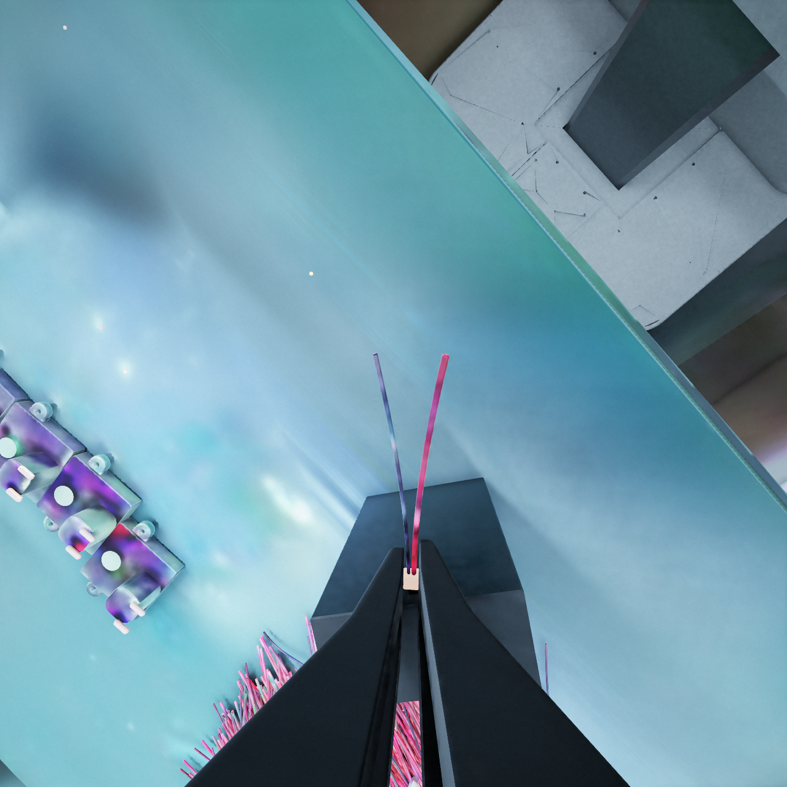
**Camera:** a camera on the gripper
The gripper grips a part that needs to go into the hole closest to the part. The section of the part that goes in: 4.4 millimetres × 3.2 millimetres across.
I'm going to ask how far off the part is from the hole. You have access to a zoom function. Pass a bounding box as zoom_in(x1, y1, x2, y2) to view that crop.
zoom_in(340, 460, 500, 620)
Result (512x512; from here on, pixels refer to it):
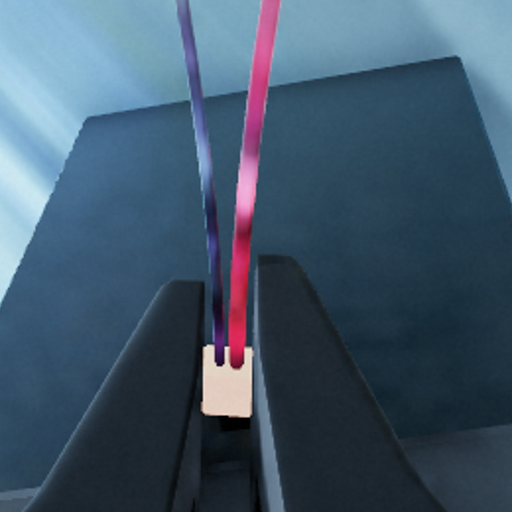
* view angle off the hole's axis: 60 degrees
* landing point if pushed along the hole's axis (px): (230, 411)
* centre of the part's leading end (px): (228, 399)

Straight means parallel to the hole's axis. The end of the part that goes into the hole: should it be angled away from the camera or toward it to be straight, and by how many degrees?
Toward the camera, 33°

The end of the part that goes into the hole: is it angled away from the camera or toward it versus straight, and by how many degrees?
Away from the camera, 33°
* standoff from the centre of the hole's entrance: 1.0 mm
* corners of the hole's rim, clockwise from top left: (213, 386), (309, 373), (309, 420), (207, 434)

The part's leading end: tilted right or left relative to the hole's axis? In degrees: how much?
left, 7 degrees

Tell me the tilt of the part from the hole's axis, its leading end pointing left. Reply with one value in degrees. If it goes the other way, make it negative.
+7

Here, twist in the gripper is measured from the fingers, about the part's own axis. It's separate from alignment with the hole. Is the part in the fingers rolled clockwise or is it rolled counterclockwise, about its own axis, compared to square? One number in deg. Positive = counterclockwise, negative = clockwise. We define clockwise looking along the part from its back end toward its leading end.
-1

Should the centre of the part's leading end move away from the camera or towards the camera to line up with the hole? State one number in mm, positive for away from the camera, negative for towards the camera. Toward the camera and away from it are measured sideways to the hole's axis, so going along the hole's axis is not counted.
+0.2
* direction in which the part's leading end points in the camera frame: [0.02, 0.79, 0.61]
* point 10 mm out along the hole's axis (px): (236, 290)
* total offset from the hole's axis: 2.5 mm
